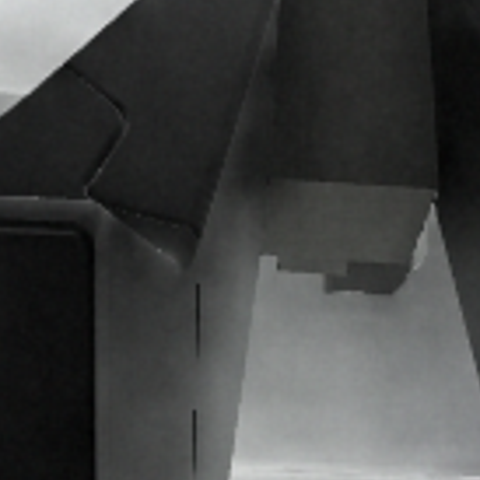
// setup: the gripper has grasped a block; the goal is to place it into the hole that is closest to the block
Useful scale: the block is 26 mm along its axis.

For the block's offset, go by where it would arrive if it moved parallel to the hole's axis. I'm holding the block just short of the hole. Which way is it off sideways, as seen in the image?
Left.

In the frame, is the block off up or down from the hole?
down

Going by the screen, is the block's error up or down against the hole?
The error is down on the screen.

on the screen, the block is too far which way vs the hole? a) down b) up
a

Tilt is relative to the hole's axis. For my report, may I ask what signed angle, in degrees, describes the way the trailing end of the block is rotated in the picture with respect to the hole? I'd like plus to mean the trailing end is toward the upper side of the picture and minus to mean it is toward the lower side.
+11°
